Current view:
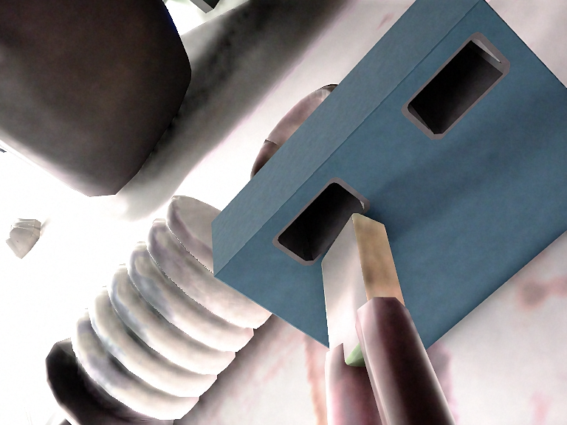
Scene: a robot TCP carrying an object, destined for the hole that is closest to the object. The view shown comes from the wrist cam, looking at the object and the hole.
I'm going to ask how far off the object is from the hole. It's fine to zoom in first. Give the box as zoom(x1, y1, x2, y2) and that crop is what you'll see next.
zoom(140, 85, 480, 425)
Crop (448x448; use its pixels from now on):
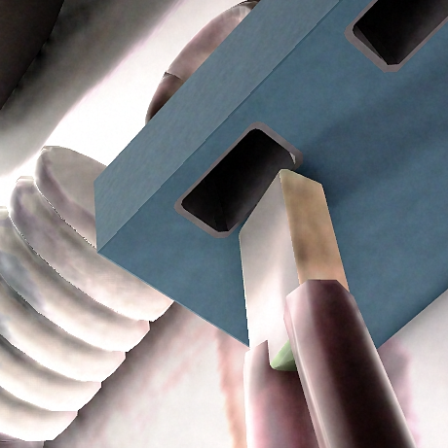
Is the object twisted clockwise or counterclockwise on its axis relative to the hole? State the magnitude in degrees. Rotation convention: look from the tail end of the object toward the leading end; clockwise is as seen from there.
15° counterclockwise
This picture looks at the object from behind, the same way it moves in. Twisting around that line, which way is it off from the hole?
Counterclockwise.
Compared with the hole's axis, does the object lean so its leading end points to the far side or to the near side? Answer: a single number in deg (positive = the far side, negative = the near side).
3
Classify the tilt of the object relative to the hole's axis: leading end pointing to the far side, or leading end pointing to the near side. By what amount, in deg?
3° to the far side
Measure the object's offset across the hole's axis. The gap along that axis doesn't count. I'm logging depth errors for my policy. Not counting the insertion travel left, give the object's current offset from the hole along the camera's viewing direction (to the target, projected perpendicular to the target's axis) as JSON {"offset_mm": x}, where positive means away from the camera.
{"offset_mm": 9}
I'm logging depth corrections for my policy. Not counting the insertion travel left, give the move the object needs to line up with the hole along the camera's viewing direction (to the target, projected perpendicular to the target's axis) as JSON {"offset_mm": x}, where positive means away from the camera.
{"offset_mm": -9}
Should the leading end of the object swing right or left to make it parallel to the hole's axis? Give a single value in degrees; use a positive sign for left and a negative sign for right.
3
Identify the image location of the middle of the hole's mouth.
[238, 182]
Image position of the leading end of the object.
[278, 209]
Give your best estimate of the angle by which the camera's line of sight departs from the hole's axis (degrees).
33
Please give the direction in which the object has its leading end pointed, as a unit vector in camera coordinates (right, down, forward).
[-0.04, -0.47, 0.88]
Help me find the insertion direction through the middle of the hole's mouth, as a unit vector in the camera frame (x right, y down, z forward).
[-0.12, -0.50, 0.86]
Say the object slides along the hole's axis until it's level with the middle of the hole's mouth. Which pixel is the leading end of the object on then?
[275, 203]
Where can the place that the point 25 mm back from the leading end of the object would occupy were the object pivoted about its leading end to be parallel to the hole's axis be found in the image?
[302, 272]
